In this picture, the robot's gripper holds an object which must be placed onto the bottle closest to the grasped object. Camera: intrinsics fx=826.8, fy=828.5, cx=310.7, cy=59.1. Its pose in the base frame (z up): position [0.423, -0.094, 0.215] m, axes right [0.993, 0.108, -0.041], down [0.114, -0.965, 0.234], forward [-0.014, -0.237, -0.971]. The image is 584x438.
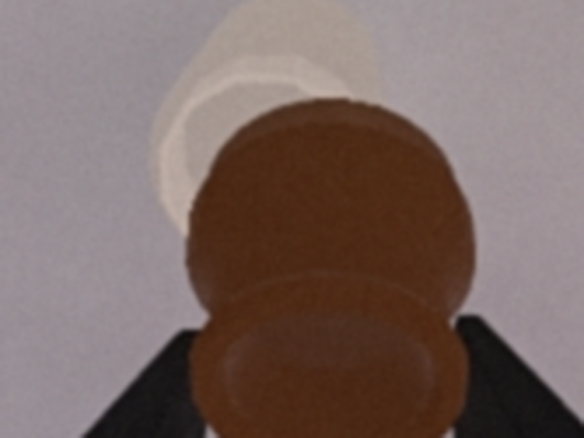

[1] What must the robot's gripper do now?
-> Tilt the object's tail end 3° left and 15° closer to the camera, pivoting on its leading end. Shift the object 10.7 mm left. Then slide it straight on.
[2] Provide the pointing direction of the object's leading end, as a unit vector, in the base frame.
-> [-0.04, 0.27, -0.96]
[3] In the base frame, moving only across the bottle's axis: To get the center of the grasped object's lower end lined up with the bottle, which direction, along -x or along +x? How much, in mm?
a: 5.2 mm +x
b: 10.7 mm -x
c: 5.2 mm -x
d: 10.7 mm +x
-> b
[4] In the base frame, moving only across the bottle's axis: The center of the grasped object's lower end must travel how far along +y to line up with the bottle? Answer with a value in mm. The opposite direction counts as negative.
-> 0.7
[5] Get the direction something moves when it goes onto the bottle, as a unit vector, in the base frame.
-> [0.00, 0.00, -1.00]
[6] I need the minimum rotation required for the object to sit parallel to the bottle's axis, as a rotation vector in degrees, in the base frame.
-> [-15, -2, 0]
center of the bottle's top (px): (266, 175)
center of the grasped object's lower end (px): (330, 206)
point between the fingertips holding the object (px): (327, 357)
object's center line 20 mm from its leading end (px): (329, 305)
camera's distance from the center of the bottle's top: 13.4 cm
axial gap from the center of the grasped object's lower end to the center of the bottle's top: 7.5 mm
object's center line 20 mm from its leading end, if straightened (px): (327, 270)
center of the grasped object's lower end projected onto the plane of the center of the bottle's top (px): (331, 187)
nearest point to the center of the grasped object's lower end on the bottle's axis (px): (261, 194)
